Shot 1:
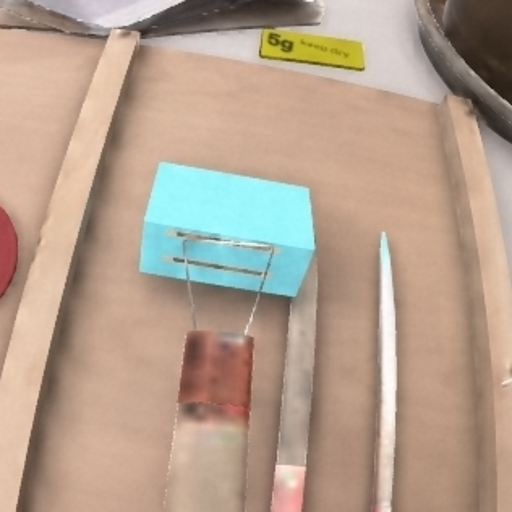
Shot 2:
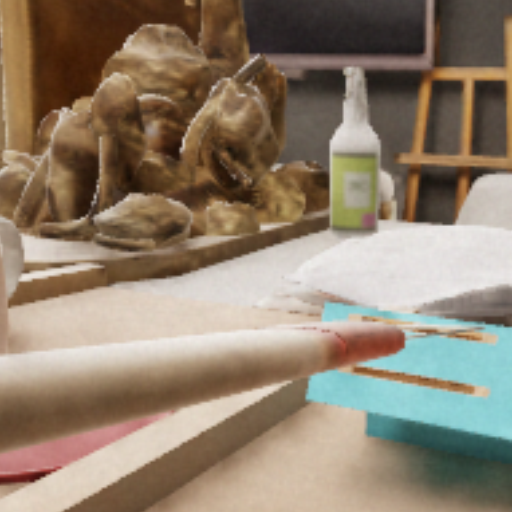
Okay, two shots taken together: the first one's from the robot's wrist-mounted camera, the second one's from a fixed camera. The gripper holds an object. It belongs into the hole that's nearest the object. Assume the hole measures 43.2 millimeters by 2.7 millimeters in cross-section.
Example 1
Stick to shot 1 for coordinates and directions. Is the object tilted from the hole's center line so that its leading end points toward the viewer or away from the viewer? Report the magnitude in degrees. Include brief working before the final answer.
If it were straight, the object would be seen about 43° from end-on
It's seen about 52° from end-on
Its rear end leans 52 - 43 = 9° away from the viewer, so its leading end points toward the viewer
Answer: 9° toward
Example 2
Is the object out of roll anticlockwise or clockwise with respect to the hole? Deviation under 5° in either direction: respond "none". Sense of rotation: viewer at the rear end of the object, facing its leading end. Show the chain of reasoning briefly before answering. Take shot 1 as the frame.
Across its leading end, its midline runs from (184, 237) to (273, 245)
Matched to the hole, that would run from (184, 234) to (272, 248)
So it's rolled about 7° anticlockwise
Answer: Anticlockwise
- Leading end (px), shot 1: (228, 241)
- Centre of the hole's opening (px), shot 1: (223, 241)
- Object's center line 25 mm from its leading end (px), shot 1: (224, 287)
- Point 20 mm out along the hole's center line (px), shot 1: (221, 273)
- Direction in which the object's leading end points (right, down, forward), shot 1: [0.09, -0.75, 0.66]
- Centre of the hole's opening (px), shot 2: (419, 328)
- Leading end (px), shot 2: (426, 326)
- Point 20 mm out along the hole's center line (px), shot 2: (395, 322)
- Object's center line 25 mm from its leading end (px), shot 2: (395, 332)
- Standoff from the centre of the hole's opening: 0.2 mm
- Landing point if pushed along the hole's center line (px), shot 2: (426, 326)
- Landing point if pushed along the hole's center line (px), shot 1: (228, 241)
